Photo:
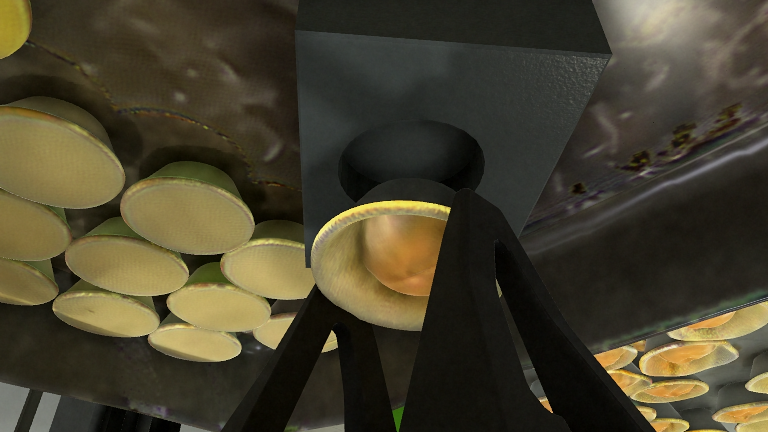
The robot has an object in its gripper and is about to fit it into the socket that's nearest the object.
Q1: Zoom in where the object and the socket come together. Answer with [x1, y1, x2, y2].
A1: [250, 40, 540, 330]
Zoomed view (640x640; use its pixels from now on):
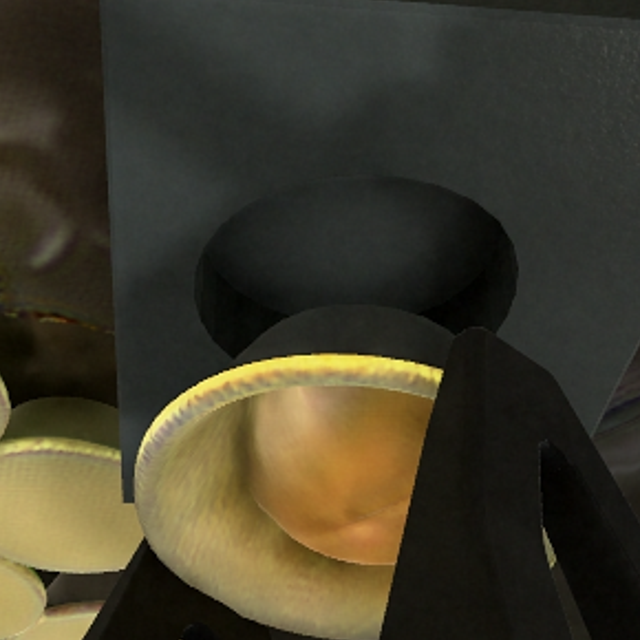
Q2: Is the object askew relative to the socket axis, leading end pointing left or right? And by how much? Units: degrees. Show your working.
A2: Leading end at [362, 389]
20 mm back along its center line: [351, 509]
If it were straight, that would be at [368, 521]
The difference has a component of 16.3 px left
At about 8.18 px/mm, that's 16.3 / 8.18 = 2.0 mm
Its tail end leans asin(2.0 / 20) = 6° that way, so its leading end points right
Final answer: 6° right
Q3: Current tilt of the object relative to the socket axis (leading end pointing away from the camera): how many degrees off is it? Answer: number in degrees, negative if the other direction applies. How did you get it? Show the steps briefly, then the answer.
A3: Leading end at [362, 389]
20 mm back along its center line: [351, 509]
If it were straight, that would be at [368, 521]
The difference has a component of 10.2 px towards the camera
At about 4.13 px/mm, that's 10.2 / 4.13 = 2.5 mm
Its tail end leans asin(2.5 / 20) = 7° that way, so its leading end points away from the camera
Final answer: 7
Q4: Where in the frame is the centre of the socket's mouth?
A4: [357, 295]
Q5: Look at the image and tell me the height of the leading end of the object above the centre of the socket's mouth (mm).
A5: 17.0
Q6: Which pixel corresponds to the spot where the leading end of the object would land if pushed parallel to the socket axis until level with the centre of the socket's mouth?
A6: [359, 292]
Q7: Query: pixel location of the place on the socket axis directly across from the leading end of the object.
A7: [361, 392]
